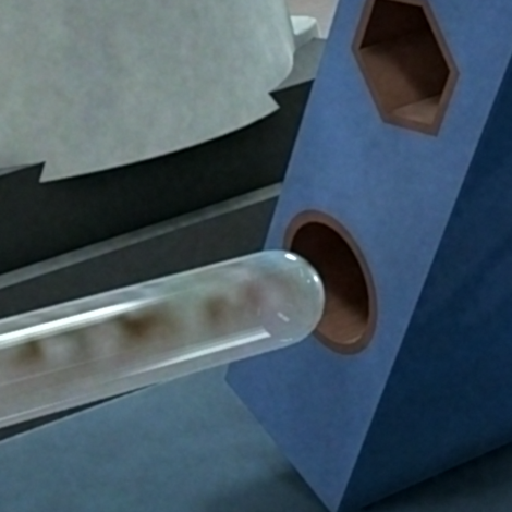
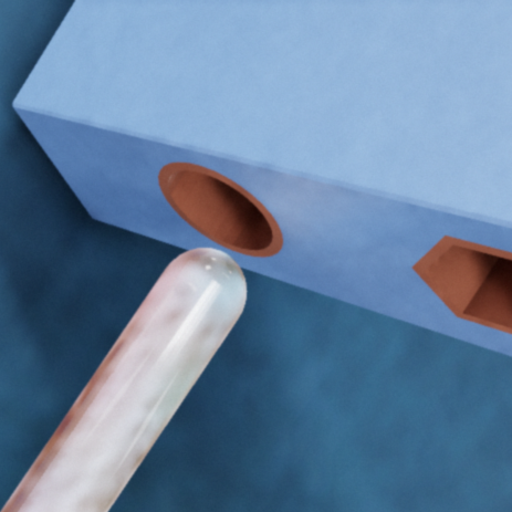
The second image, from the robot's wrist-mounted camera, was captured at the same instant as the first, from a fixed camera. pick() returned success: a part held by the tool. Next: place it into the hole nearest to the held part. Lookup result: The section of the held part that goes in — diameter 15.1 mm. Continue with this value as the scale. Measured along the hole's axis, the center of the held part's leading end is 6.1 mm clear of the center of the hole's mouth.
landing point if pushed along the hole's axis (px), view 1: [345, 276]
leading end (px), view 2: [225, 258]
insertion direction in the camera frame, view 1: [0.84, -0.29, 0.47]
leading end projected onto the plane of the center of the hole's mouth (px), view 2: [245, 228]
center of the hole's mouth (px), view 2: [219, 212]
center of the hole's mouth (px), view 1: [328, 282]
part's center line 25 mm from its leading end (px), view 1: [180, 324]
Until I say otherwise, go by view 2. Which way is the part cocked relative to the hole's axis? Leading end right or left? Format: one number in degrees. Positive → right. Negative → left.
2
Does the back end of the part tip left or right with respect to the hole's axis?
left
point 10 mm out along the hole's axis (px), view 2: [187, 262]
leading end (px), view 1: [315, 287]
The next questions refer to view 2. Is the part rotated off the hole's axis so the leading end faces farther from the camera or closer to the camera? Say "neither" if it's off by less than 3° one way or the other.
farther
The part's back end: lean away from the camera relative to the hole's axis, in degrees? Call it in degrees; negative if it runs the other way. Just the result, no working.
-4
